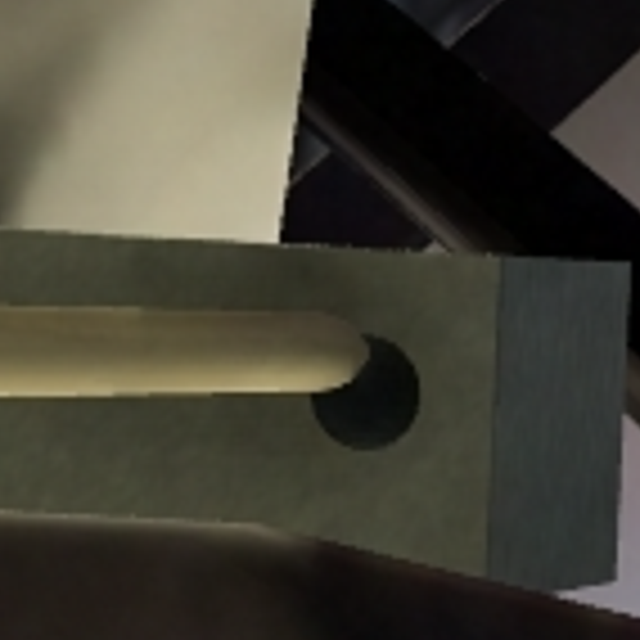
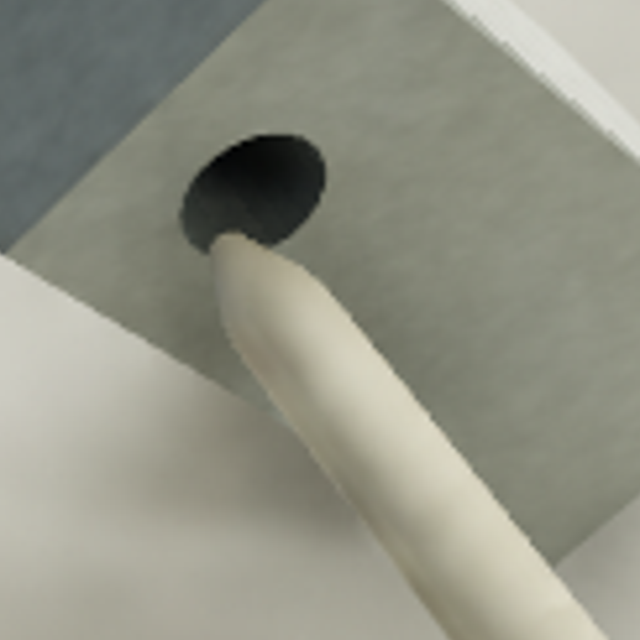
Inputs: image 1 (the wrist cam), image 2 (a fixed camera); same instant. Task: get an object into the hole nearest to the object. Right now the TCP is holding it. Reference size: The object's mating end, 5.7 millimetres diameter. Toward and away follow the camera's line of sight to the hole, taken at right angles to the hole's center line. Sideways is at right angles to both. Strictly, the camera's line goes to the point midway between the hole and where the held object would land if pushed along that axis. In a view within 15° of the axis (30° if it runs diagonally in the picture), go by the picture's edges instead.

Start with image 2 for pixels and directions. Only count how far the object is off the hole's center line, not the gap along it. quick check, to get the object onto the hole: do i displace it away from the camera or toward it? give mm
toward the camera, 1.2 mm

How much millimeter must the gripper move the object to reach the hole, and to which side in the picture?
2.7 mm to the right

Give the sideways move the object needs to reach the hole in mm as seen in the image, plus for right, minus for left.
+2.7 mm

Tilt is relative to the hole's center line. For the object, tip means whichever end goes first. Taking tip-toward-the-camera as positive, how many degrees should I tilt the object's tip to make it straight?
-7 degrees

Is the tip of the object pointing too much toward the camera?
Yes

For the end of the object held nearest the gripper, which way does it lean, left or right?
right

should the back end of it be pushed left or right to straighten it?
left

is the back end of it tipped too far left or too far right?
right
